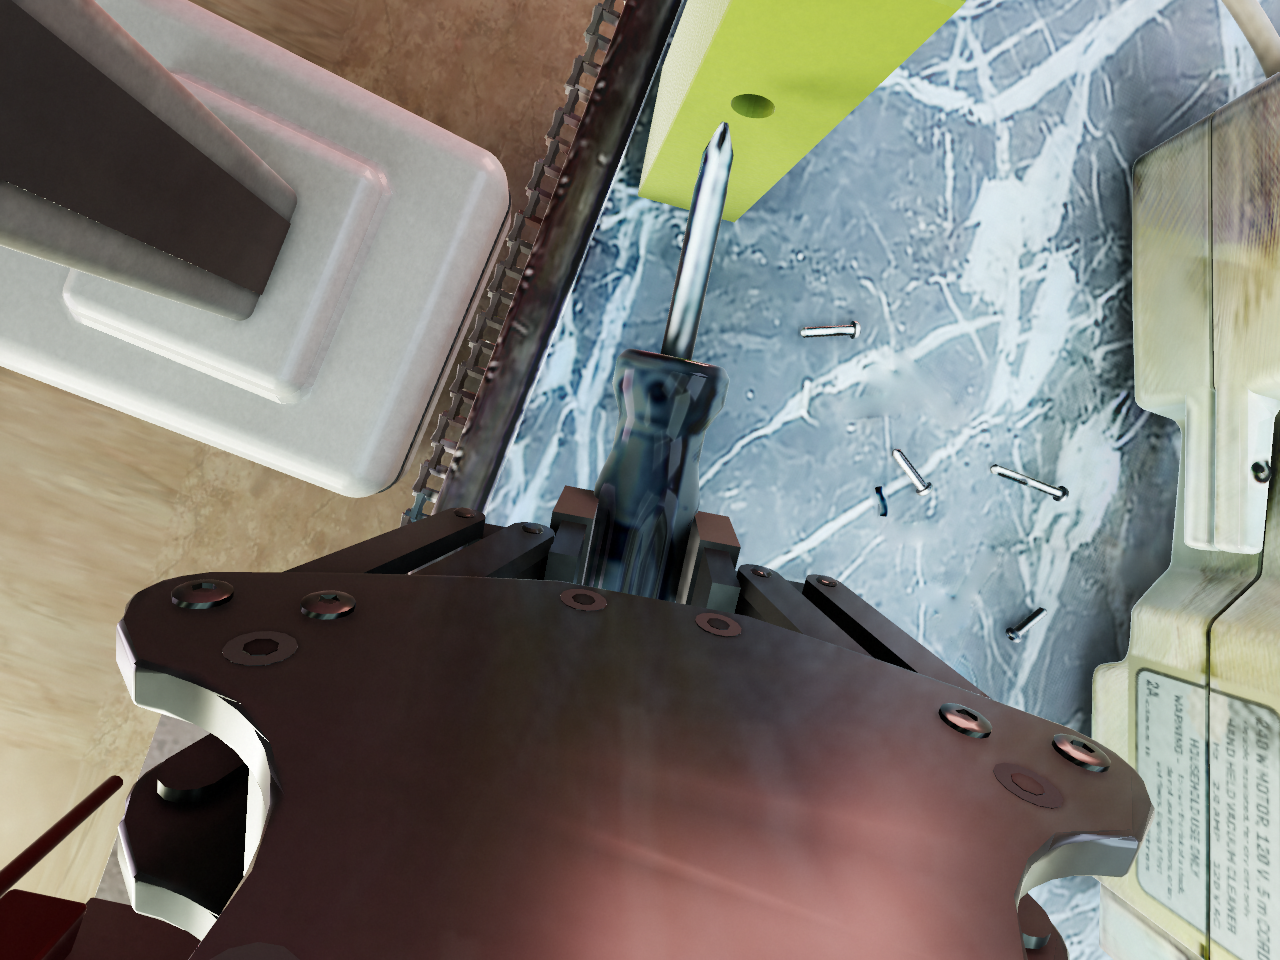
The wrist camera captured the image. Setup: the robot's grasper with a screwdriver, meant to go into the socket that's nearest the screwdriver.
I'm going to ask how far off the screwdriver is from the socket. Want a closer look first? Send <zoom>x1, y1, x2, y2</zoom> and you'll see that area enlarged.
<zoom>530, 10, 890, 370</zoom>
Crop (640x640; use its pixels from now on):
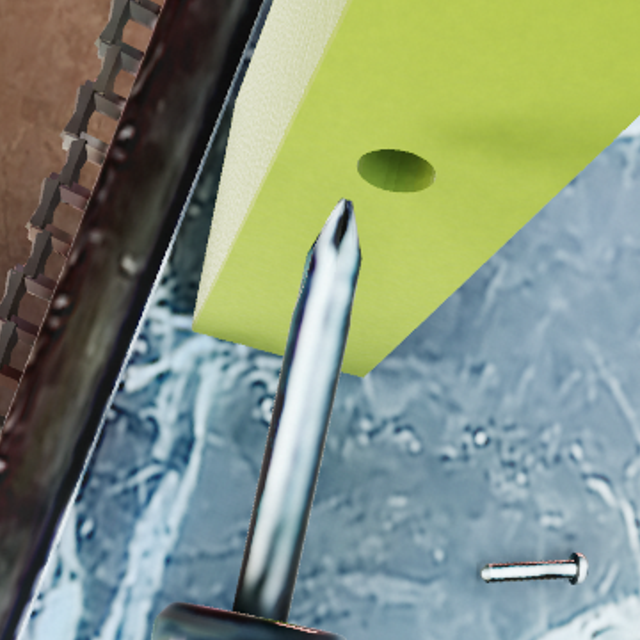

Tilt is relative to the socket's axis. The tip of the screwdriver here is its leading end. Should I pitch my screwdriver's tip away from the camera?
Yes.

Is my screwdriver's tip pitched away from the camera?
No.
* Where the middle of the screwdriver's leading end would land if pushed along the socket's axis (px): (360, 127)
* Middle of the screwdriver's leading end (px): (345, 200)

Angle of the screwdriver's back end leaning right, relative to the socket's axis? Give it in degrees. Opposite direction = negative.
0
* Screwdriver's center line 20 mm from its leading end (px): (301, 415)
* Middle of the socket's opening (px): (396, 171)

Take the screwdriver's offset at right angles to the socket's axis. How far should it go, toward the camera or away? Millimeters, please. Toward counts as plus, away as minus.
-6.8 mm

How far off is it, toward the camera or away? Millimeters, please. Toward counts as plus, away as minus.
+6.8 mm
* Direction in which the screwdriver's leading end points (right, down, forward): [0.20, -0.96, -0.18]
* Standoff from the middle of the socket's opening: 7.0 mm
